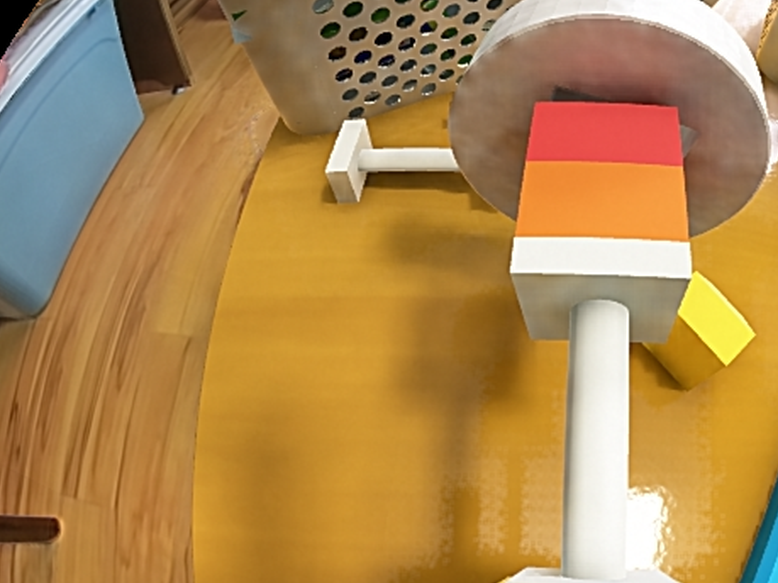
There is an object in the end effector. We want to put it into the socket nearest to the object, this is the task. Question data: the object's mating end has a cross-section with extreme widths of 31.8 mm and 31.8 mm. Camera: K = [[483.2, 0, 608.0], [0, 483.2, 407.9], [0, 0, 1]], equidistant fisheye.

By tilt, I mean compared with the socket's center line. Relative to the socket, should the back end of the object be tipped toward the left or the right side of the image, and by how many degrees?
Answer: Toward the left side, 5 degrees

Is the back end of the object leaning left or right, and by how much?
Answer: Right, 5°

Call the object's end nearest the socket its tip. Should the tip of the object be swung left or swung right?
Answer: It should be swung right.

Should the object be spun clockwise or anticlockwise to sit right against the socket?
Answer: clockwise

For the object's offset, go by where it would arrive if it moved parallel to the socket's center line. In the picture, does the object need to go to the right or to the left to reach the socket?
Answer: It needs to go to the right.

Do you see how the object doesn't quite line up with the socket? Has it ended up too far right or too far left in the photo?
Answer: It's ended up too far left.

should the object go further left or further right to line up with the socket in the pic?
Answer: further right

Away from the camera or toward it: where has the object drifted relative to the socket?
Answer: Toward it

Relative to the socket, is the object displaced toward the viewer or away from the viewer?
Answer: Toward the viewer

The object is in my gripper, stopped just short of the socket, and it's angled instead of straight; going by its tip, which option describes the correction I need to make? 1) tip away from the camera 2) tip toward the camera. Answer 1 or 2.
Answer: 1
